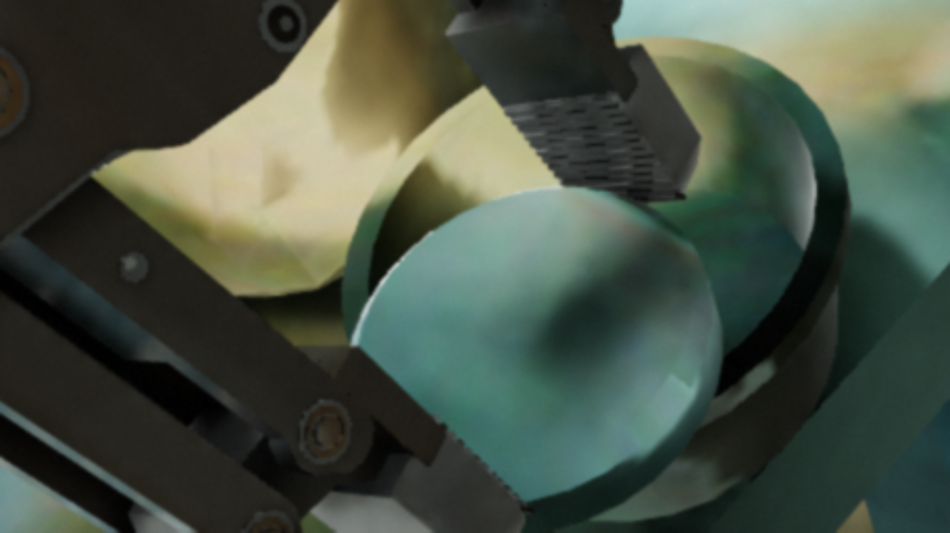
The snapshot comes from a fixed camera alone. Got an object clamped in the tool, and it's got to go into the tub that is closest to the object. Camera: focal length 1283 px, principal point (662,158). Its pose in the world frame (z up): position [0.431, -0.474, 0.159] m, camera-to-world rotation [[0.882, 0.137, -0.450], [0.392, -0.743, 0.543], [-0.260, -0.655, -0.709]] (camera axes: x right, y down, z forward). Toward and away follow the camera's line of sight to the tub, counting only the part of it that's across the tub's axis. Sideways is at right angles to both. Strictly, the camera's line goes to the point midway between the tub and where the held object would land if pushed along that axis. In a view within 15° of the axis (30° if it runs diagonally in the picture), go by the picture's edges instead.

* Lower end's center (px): (547,372)
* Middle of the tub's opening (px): (585,219)
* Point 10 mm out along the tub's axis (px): (562,172)
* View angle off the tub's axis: 44°
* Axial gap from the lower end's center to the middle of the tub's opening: 4 mm
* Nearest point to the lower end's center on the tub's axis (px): (576,200)
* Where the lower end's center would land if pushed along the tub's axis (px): (558,389)
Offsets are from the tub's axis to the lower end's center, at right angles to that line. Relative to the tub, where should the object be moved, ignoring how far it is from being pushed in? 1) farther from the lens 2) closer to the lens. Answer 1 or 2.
1
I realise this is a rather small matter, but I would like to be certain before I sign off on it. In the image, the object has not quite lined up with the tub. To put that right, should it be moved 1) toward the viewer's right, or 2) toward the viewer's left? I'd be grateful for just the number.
1
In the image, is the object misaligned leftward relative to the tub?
Yes
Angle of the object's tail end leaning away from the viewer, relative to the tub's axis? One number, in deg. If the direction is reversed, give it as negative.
-1
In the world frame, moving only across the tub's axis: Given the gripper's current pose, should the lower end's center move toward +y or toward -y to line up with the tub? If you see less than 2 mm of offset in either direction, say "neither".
+y
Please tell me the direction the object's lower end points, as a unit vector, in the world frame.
[-0.05, -0.02, -1.00]
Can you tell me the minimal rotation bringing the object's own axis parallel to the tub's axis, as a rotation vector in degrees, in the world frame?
[1, -3, 0]
